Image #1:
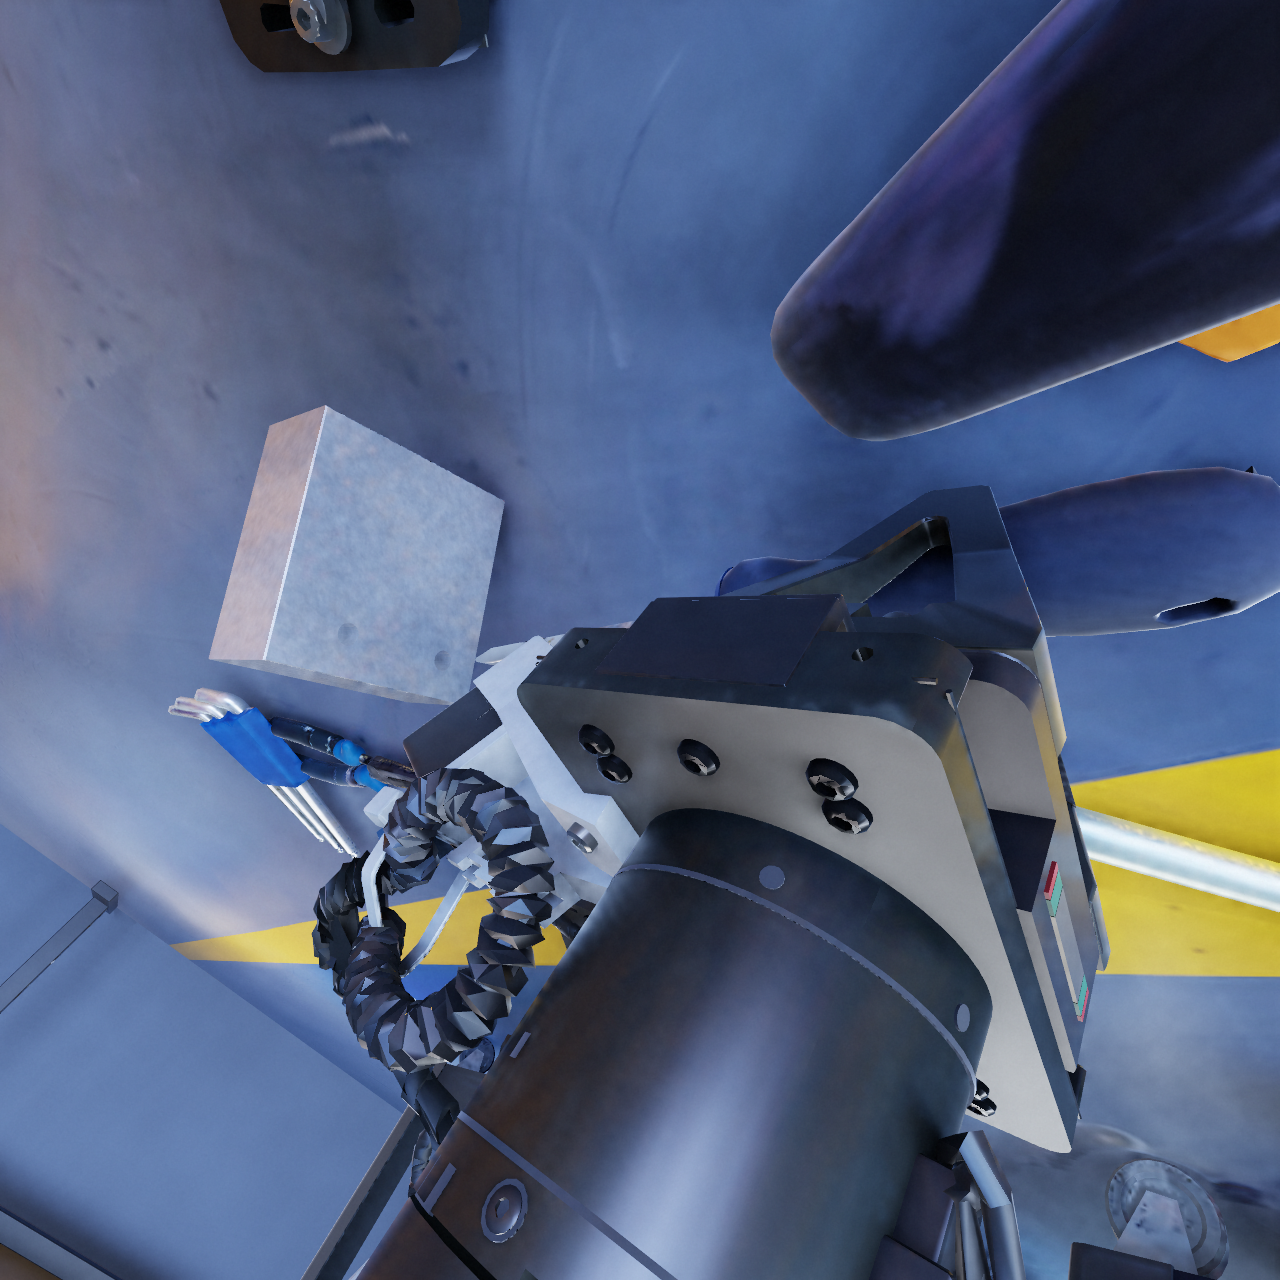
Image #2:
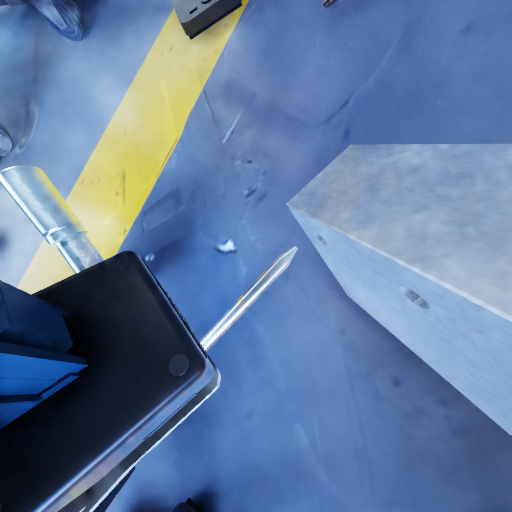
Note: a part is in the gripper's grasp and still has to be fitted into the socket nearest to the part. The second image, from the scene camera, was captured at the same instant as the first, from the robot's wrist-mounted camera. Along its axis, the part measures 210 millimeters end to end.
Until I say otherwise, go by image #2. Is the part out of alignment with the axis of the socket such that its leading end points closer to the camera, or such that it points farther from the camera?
closer

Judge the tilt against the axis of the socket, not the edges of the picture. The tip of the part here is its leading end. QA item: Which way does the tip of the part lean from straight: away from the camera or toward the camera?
The tip leans 6.0° toward the camera.

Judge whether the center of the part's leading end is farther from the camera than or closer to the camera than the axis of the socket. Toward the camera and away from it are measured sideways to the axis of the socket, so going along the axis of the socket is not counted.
farther

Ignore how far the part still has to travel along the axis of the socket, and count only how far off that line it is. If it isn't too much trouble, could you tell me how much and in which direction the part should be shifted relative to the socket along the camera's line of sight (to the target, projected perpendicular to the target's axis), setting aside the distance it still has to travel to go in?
7.2 mm toward the camera
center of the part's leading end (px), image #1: [477, 659]
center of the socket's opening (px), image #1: [442, 660]
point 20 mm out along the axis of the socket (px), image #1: [483, 661]
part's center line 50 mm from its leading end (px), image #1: [595, 641]
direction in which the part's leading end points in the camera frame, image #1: [-0.83, 0.12, 0.55]
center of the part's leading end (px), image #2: [296, 247]
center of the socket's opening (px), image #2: [319, 238]
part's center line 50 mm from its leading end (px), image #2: [218, 327]
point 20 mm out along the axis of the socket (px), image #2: [279, 273]
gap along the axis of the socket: 7.7 mm
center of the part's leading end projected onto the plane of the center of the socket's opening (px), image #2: [310, 234]
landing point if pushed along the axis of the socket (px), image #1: [461, 659]
